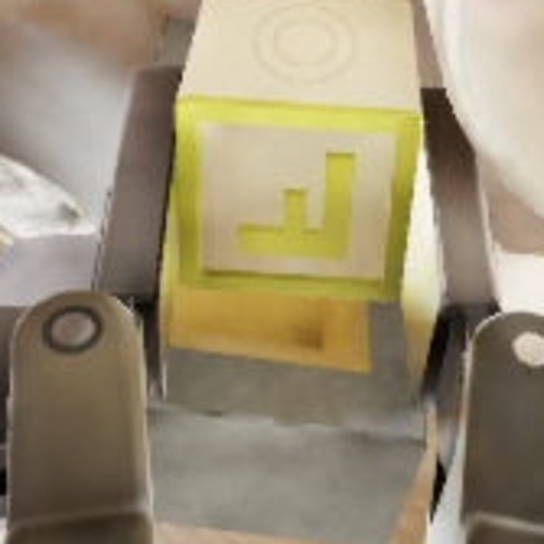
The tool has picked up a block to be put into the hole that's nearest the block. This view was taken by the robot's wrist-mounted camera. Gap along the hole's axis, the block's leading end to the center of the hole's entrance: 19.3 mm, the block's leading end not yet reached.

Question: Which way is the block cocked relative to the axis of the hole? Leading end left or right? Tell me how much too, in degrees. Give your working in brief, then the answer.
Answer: Leading end at [295, 221]
20 mm back along its center line: [303, 102]
If it were straight, that would be at [325, 105]
The difference has a component of 22.0 px left
At about 7.59 px/mm, that's 22.0 / 7.59 = 2.9 mm
Its rear end leans asin(2.9 / 20) = 8° that way, so its leading end points right
Answer: Right, 8 degrees
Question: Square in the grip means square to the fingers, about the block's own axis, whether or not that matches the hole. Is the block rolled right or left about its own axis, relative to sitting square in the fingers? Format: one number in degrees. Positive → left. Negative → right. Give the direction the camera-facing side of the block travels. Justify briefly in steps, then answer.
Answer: Across its leading end, its midline runs from [193, 214] to [396, 228]
Square in the fingers, that would run from [193, 218] to [396, 224]
So it's rolled about 3° left
Answer: 3
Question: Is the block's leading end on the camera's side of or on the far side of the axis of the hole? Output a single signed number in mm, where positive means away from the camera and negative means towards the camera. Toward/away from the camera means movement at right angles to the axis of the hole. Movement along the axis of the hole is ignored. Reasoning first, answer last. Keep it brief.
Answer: Leading end at [295, 221], hole at [255, 266]
Gap along the axis ≈ 19.3 mm
Pushed straight in, it lands at [269, 318]
Its miss has a component of 47.1 px towards the camera
Scale that way ≈ 4.45 px/mm
Offset = 47.1 / 4.45 = 10.6 mm
Answer: -10.6
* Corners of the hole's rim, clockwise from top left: [172, 189], [343, 217], [349, 355], [149, 325]
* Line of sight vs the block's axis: 51 degrees
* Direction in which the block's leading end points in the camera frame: [-0.07, 0.85, 0.52]
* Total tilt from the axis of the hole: 8 degrees
